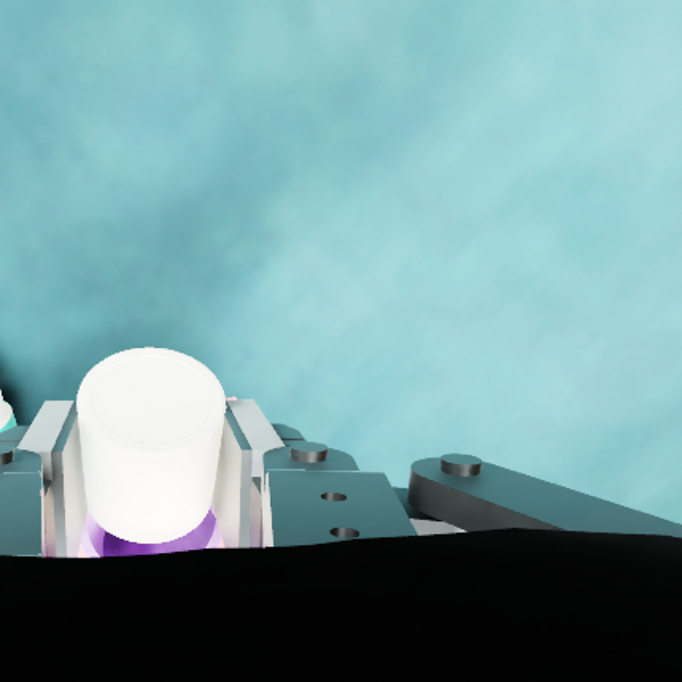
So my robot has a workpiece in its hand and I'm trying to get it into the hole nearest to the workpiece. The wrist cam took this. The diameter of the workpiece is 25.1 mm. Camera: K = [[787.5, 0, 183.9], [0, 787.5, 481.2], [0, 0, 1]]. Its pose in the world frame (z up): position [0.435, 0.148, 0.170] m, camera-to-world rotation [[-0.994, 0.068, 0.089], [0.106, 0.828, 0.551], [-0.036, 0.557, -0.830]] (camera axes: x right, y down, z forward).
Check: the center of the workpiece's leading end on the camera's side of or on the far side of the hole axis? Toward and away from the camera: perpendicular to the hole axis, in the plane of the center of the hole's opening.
far side

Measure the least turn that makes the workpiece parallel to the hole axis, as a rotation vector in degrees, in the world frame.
[-12, 5, 9]

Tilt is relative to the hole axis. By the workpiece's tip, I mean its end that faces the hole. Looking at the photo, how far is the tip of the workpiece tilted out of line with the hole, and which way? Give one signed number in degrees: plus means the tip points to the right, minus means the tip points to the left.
-13°

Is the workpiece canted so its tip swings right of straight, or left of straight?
Left

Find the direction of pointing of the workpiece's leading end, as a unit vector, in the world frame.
[0.17, 0.93, -0.32]

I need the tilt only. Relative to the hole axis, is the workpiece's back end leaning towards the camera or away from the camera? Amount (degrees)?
away, 8°

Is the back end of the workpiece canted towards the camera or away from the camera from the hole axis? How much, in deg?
away, 8°

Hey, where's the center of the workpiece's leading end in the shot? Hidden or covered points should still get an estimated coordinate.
[148, 489]

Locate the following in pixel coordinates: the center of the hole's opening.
[151, 515]

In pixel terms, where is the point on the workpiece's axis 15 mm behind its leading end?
[150, 439]

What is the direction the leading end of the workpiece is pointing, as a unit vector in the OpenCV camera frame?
[-0.06, 0.60, 0.80]

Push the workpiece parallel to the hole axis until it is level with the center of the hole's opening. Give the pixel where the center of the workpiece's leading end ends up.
[151, 497]

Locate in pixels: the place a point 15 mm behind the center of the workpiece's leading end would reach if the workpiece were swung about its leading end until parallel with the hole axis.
[135, 454]

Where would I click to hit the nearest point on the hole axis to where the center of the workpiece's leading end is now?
[148, 507]
